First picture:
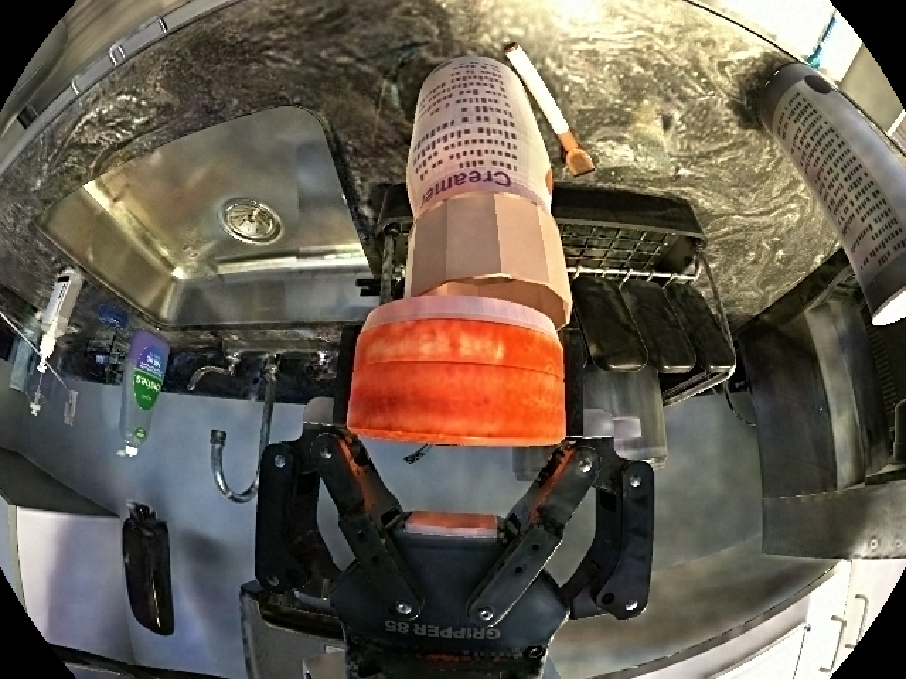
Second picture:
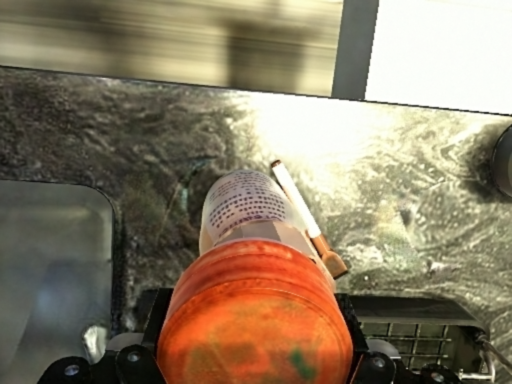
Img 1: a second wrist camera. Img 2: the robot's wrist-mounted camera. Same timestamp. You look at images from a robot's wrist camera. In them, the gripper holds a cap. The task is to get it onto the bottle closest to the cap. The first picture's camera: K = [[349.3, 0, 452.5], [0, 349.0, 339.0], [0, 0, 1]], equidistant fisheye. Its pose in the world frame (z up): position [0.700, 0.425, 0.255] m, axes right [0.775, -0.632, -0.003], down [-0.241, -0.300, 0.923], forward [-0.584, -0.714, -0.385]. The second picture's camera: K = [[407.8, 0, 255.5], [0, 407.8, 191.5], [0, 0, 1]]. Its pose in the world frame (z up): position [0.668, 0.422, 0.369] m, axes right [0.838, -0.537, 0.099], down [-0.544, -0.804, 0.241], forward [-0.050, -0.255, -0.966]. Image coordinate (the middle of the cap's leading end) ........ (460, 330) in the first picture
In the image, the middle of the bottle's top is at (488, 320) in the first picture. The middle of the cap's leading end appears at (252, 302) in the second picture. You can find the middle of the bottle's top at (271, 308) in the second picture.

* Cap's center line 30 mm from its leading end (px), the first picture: (456, 415)
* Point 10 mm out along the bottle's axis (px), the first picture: (489, 345)
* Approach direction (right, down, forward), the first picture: [0.00, -0.92, 0.39]
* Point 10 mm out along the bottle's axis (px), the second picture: (274, 320)
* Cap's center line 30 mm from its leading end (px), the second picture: (254, 351)
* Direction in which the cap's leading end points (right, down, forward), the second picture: [-0.03, -0.37, 0.93]
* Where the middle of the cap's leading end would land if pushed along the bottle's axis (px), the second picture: (250, 294)
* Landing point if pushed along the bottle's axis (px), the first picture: (460, 312)

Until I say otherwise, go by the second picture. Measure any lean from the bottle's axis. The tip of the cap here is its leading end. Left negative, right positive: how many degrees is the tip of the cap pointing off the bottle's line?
5°

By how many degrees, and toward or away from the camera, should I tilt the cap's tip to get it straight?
7 degrees, away from the camera.

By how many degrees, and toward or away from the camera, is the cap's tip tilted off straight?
7 degrees, toward the camera.

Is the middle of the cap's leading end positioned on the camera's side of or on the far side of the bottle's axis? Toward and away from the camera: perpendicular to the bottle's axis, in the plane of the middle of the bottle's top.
Camera's side
